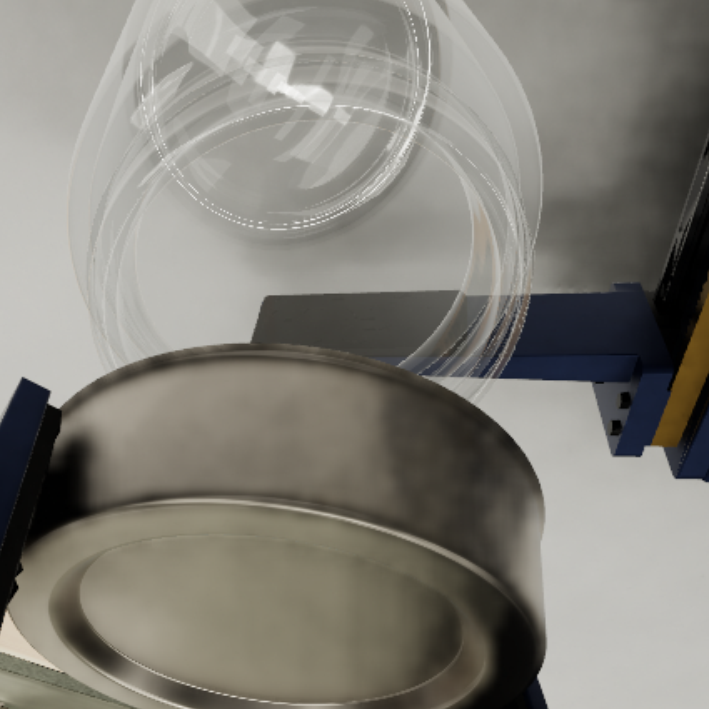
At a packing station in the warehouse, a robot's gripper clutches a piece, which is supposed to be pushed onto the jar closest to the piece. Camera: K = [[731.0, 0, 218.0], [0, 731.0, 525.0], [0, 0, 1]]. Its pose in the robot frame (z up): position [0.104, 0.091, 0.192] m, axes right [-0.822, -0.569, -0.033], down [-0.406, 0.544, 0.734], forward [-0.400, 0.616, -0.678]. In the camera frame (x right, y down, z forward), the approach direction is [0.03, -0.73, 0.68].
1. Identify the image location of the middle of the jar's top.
(304, 330)
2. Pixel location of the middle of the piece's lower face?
(276, 529)
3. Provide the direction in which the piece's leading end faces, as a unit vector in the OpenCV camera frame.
[0.15, -0.82, 0.55]
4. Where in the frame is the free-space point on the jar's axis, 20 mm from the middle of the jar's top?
(312, 421)
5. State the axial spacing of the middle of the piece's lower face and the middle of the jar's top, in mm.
15.7
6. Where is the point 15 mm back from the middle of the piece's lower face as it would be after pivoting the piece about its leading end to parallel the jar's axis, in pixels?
(279, 610)
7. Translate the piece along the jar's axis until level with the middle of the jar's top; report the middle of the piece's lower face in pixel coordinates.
(274, 458)
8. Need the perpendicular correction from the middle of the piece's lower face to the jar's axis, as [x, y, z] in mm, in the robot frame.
[11.4, -21.4, 0.0]
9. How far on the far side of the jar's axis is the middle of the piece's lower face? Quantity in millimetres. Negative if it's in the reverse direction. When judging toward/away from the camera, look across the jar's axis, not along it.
23.7
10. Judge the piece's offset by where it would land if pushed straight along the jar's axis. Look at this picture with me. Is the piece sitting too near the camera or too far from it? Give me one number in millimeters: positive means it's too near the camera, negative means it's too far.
-23.7 mm
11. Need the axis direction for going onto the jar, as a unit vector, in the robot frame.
[0.00, 0.00, -1.00]
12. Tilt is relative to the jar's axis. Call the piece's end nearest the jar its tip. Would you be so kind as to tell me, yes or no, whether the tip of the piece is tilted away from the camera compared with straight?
No
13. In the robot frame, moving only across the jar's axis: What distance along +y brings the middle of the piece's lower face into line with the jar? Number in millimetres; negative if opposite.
-21.4
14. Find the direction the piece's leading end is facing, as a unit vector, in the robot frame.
[-0.01, -0.19, -0.98]
